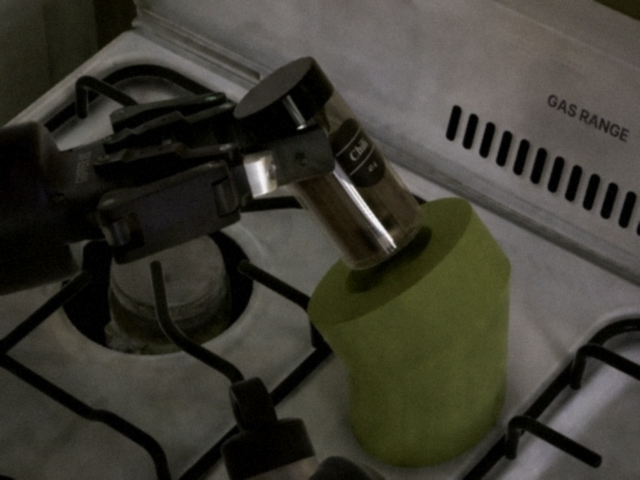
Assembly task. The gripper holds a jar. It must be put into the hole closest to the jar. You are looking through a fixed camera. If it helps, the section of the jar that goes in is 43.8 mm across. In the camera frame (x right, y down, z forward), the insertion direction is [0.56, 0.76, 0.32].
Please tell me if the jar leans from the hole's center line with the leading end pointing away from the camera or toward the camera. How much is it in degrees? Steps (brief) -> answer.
Leading end at [387, 241]
50 mm back along its center line: [325, 157]
If it were straight, that would be at [326, 157]
The difference has a component of 0.1 px toward the camera
At about 0.64 px/mm, that's 0.1 / 0.64 = 0.2 mm
Its tail end leans asin(0.2 / 50) = 0° that way
=> 0 degrees
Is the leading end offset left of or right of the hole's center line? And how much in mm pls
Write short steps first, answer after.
Leading end at [387, 241], hole at [387, 259]
Gap along the axis ≈ 10.5 mm
Pushed straight in, it lands at [399, 258]
Its miss has a component of 10.0 px right
Scale that way ≈ 2.16 px/mm
Offset = 10.0 / 2.16 = 4.6 mm
=> right, 4.6 mm
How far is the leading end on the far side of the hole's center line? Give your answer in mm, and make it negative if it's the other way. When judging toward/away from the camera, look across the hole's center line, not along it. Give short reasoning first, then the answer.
Leading end at [387, 241], hole at [387, 259]
Gap along the axis ≈ 10.5 mm
Pushed straight in, it lands at [399, 258]
Its miss has a component of 6.5 px toward the camera
Scale that way ≈ 0.74 px/mm
Offset = 6.5 / 0.74 = 8.8 mm
=> -8.8
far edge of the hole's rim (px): [377, 245]
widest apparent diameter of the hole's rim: 105 px
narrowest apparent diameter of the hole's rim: 36 px
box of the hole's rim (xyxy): [344, 225, 431, 293]
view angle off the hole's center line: 70 degrees
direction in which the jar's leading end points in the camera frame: [0.57, 0.76, 0.32]
